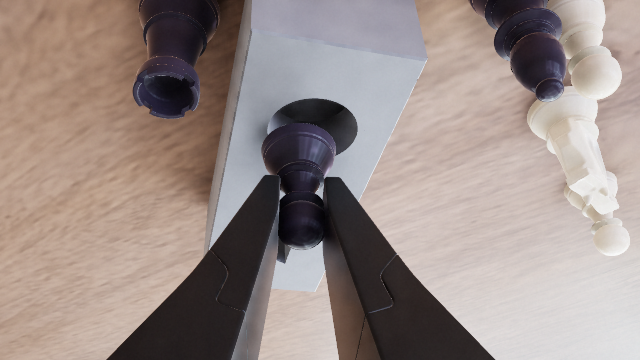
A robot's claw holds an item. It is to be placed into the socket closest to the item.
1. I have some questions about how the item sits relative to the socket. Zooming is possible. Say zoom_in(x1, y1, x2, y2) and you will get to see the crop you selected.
zoom_in(200, 40, 460, 300)
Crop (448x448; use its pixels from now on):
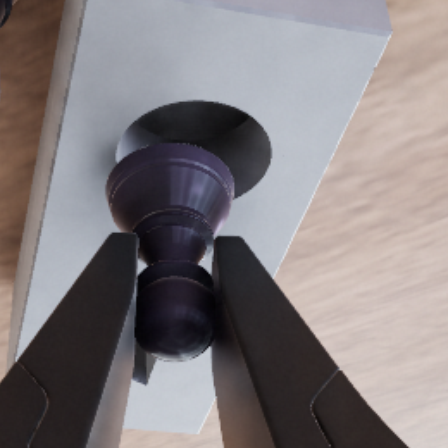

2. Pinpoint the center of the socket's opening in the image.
(194, 157)

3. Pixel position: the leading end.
(170, 190)

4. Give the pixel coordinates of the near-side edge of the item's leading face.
(167, 141)

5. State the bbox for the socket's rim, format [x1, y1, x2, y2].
[117, 100, 271, 207]

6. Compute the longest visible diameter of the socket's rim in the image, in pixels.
155

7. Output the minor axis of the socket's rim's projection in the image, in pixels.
107

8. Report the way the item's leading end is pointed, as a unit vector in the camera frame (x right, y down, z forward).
[-0.05, -0.73, 0.68]

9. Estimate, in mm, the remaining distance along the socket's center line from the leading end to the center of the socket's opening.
3.7 mm

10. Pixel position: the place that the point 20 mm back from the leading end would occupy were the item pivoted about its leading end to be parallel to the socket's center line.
(173, 293)

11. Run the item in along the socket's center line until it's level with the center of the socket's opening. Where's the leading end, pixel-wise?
(169, 172)

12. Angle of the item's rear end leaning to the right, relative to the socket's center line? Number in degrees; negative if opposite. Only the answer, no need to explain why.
+0.4

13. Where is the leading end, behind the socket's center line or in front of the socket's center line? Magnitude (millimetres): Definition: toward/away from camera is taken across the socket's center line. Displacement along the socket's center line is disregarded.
3.3 mm behind

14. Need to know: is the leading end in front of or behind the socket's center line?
behind

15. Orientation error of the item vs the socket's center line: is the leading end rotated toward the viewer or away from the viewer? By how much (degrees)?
3.8 deg away

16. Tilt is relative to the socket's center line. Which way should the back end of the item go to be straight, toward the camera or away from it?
Away from the camera, by 3.8°.

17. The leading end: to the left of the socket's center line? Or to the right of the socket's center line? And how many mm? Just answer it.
4.0 mm left

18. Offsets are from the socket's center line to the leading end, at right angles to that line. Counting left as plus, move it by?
-4.0 mm
